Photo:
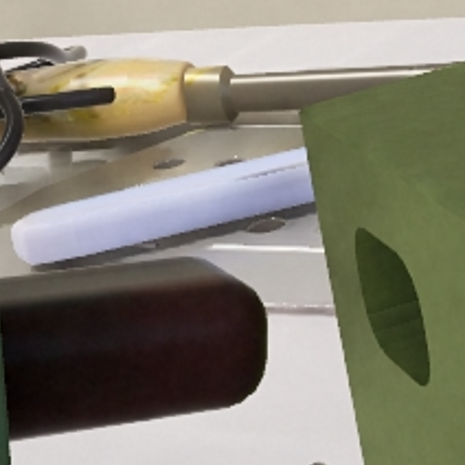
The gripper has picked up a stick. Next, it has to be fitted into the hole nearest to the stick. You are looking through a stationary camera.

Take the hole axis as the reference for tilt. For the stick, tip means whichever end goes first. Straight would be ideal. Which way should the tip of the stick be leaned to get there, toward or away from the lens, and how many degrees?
Toward the lens, 12°
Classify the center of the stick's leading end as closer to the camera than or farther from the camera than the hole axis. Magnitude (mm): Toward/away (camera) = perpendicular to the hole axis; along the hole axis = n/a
Farther, 1 mm
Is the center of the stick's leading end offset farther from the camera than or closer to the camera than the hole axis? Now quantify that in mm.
Farther, 1 mm
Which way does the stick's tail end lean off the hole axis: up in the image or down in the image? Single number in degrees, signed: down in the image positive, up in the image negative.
-8
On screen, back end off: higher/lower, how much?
Higher, 8°
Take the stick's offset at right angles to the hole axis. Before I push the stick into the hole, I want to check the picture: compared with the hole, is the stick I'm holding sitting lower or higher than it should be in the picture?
higher
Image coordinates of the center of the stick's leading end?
[247, 325]
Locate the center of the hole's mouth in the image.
[391, 306]
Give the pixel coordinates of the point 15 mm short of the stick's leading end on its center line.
[69, 349]
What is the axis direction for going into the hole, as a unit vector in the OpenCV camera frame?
[0.93, -0.30, 0.20]
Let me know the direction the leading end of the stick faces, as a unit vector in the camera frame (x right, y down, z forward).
[0.91, -0.14, 0.40]
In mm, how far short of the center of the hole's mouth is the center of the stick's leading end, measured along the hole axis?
12 mm
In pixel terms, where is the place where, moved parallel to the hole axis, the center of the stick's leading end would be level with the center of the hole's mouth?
[381, 283]
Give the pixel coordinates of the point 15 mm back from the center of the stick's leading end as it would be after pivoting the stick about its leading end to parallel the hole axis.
[67, 380]
